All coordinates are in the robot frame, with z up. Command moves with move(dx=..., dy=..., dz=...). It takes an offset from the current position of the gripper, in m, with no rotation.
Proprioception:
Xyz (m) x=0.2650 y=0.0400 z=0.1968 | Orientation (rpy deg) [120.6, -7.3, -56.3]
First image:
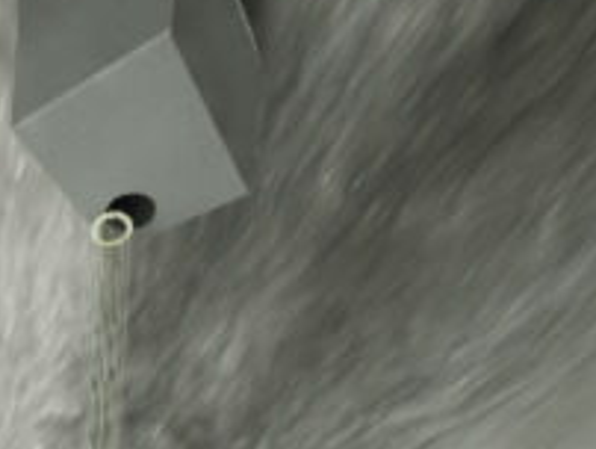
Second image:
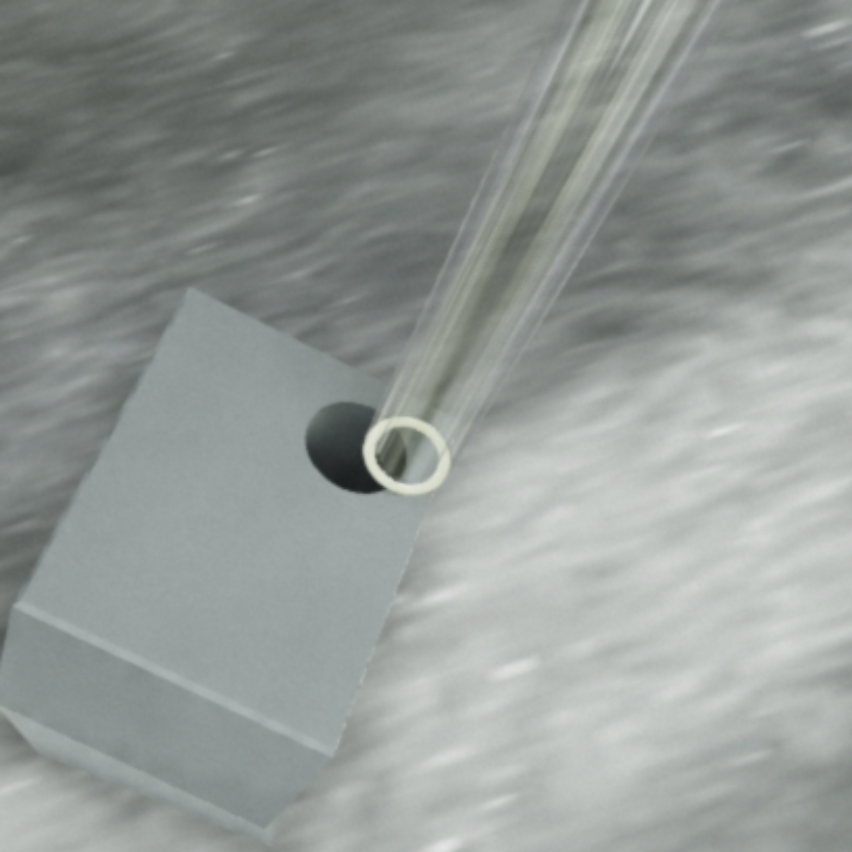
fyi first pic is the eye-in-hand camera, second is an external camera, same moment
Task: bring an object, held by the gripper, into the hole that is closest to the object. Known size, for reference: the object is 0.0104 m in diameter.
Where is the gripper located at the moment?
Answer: x=0.2650 y=0.0400 z=0.1968
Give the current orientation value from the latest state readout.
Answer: [120.6, -7.3, -56.3]
